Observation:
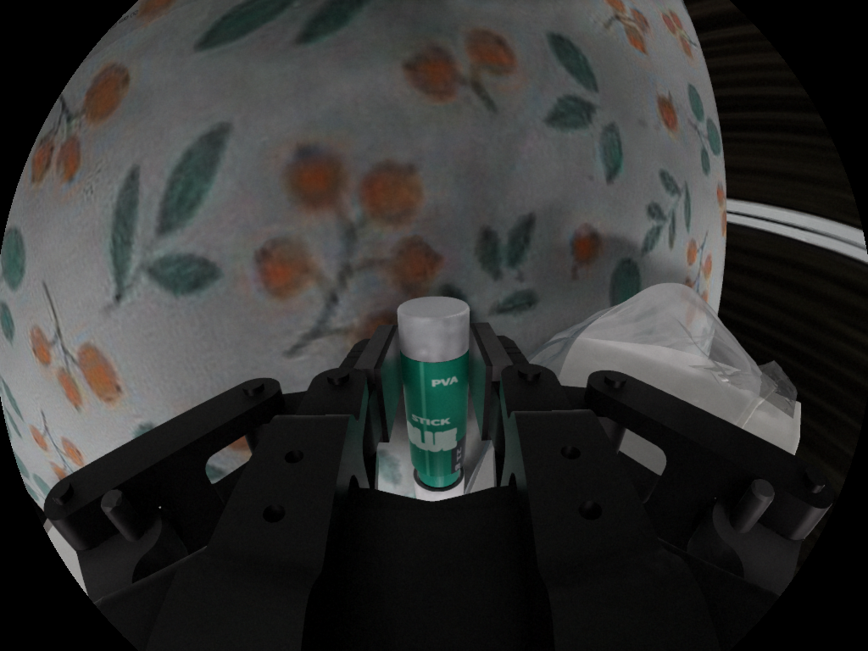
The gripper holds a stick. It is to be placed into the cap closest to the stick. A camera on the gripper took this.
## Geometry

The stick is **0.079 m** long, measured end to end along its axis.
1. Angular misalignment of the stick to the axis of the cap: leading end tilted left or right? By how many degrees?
0°
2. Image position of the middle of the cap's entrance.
(438, 472)
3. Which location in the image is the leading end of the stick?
(438, 471)
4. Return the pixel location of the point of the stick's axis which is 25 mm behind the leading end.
(437, 432)
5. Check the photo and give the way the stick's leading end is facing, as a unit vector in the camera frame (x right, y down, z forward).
[0.03, 0.93, 0.37]
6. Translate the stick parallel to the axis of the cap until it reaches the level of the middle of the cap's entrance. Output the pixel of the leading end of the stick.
(438, 475)
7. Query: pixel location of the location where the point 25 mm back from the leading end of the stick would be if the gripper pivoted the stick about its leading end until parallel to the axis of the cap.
(437, 432)
